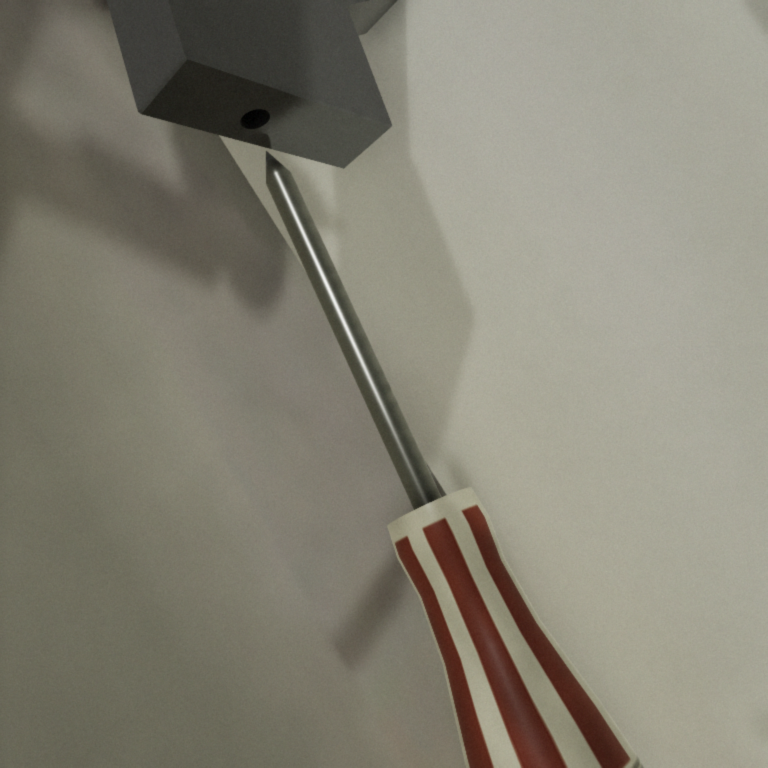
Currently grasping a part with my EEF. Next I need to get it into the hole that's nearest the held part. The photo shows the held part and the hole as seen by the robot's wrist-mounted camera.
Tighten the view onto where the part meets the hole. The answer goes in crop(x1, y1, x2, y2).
crop(180, 90, 400, 310)
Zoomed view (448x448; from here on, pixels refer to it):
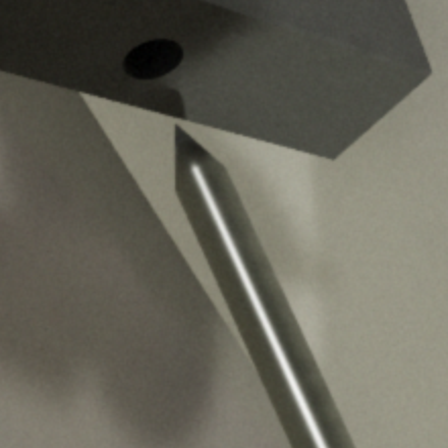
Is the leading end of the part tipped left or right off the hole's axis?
left
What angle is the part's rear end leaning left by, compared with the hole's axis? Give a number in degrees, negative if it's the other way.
-6
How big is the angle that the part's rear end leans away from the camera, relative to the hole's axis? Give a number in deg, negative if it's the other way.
4
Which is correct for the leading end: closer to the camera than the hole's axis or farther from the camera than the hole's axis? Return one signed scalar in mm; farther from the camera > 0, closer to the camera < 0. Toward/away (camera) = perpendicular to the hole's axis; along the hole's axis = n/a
0.2
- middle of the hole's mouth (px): [153, 59]
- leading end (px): [174, 122]
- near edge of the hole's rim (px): [147, 41]
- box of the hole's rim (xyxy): [122, 39, 183, 79]
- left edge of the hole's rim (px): [122, 69]
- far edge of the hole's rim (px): [158, 77]
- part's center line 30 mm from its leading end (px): [292, 382]
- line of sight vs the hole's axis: 55°
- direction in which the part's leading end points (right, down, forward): [-0.41, -0.89, 0.22]
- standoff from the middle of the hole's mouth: 7.5 mm
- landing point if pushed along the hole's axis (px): [154, 60]
